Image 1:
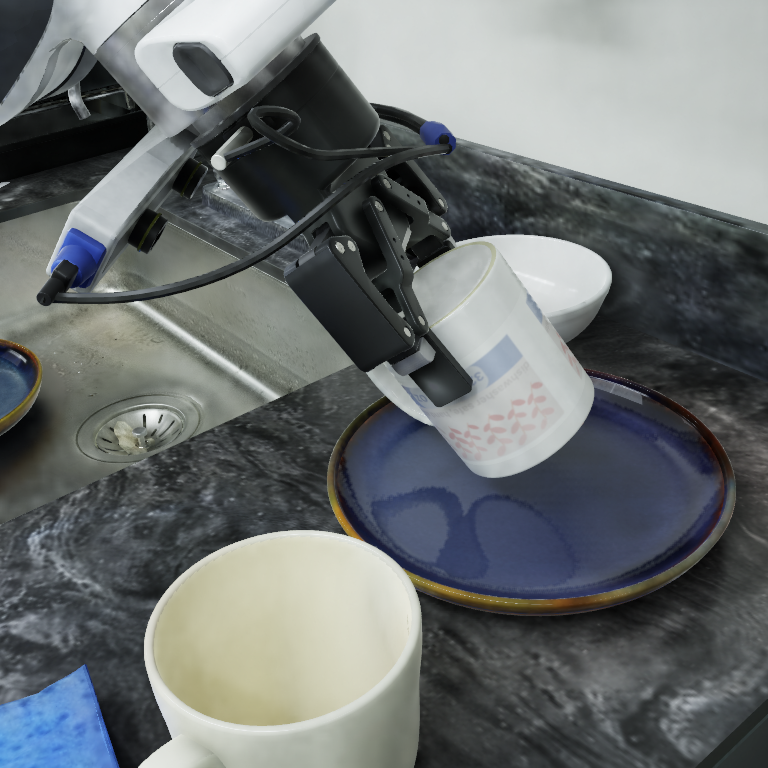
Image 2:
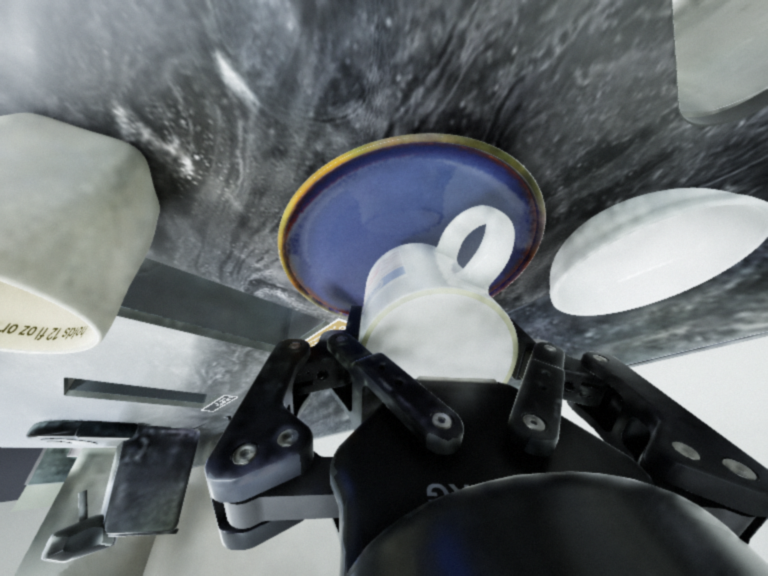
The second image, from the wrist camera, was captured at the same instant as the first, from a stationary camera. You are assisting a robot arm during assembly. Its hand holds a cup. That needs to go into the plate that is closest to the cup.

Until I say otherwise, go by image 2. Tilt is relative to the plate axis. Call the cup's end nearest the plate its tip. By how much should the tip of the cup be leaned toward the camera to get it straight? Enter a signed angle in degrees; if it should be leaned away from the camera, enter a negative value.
32°
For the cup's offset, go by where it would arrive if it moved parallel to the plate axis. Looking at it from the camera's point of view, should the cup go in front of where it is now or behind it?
front
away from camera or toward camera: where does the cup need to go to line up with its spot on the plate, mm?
toward camera, 2 mm
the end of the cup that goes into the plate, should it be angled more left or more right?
right
